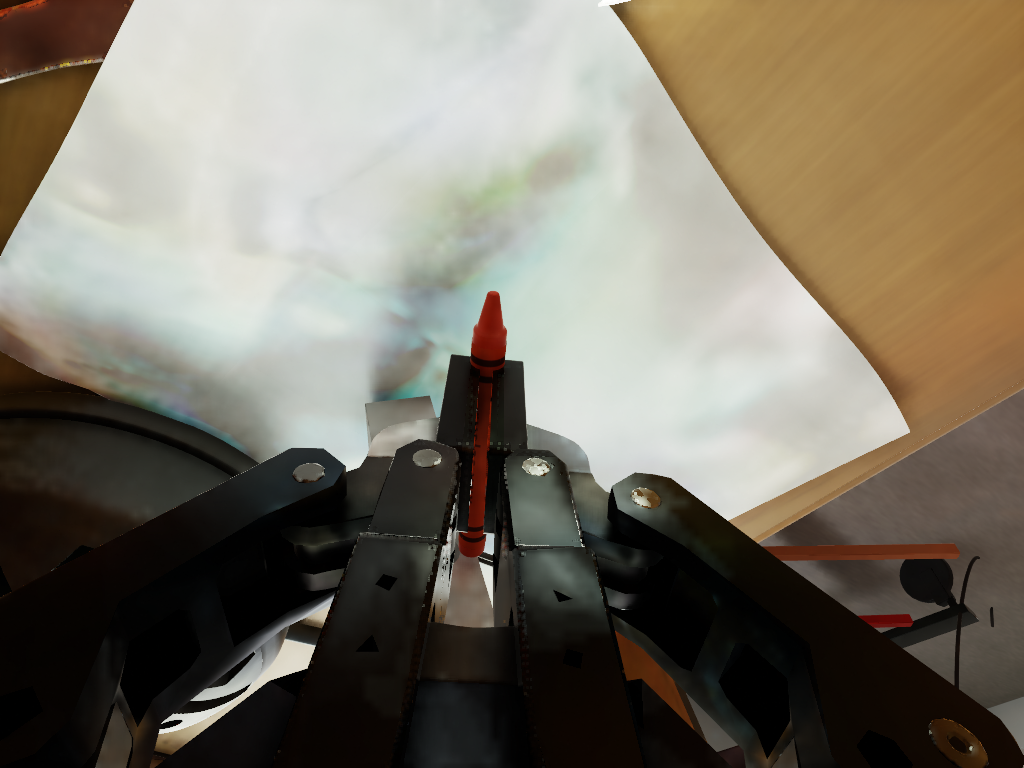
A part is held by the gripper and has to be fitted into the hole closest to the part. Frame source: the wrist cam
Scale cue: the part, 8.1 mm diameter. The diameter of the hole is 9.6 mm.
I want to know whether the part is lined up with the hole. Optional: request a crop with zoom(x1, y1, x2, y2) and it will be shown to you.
zoom(400, 450, 540, 590)
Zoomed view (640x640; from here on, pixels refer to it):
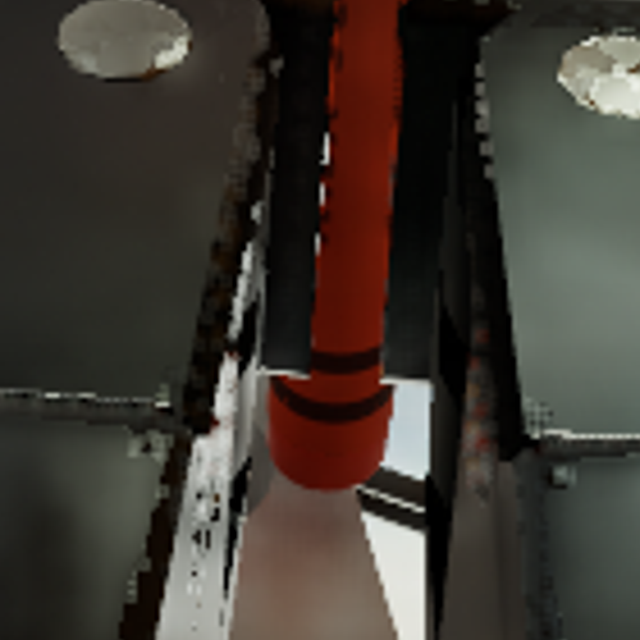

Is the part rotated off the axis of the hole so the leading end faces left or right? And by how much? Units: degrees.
0 deg

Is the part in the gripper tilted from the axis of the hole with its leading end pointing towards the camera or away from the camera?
towards

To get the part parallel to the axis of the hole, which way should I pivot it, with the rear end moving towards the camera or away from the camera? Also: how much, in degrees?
towards, 6 deg

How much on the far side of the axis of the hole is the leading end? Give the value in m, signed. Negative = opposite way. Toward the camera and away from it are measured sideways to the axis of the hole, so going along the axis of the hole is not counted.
-0.0002

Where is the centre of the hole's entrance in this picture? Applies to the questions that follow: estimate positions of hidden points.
[200, 466]

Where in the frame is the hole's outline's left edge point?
[125, 463]

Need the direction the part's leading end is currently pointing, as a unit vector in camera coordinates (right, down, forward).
[-0.10, 0.83, 0.55]

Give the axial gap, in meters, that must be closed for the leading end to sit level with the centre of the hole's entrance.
0.0029 m

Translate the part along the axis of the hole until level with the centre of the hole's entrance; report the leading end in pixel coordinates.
[324, 473]

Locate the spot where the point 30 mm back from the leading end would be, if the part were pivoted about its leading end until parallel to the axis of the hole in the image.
[353, 137]

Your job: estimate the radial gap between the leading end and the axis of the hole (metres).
0.0081 m
